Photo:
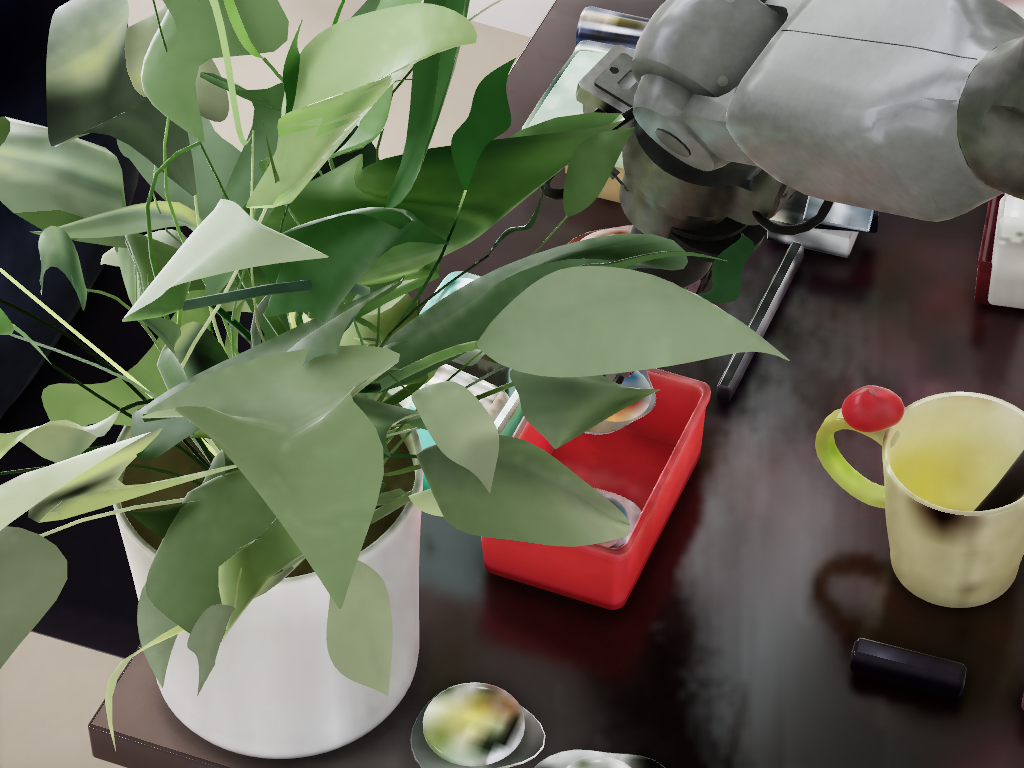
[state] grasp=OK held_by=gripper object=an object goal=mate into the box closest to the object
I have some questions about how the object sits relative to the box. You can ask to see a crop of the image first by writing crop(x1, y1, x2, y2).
crop(270, 130, 750, 610)
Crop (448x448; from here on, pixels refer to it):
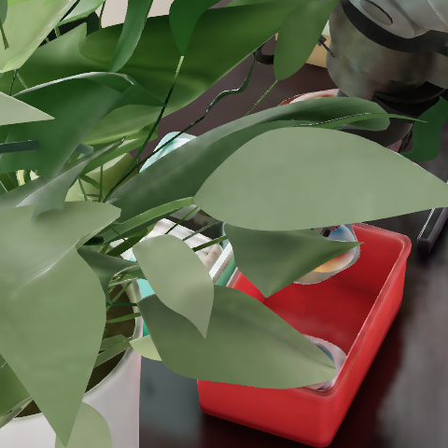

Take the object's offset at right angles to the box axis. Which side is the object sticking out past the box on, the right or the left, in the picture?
right

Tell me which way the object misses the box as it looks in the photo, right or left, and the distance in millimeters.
Right, 4.2 millimeters

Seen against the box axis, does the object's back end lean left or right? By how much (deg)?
right, 6°

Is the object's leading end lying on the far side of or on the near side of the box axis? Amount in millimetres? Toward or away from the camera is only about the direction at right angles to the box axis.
far side, 38.3 mm

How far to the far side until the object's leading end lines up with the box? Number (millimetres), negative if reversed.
-38.3

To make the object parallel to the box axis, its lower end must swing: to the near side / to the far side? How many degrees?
near side, 5°

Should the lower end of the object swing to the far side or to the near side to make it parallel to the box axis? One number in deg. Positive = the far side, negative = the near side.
-5
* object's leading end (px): (309, 243)
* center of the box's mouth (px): (302, 294)
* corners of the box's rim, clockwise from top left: (278, 202), (408, 238), (327, 392), (193, 352)
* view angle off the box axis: 43°
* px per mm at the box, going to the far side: 1.2
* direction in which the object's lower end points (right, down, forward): [-0.09, 0.63, 0.77]
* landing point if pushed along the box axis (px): (309, 250)
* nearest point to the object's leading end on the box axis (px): (302, 287)
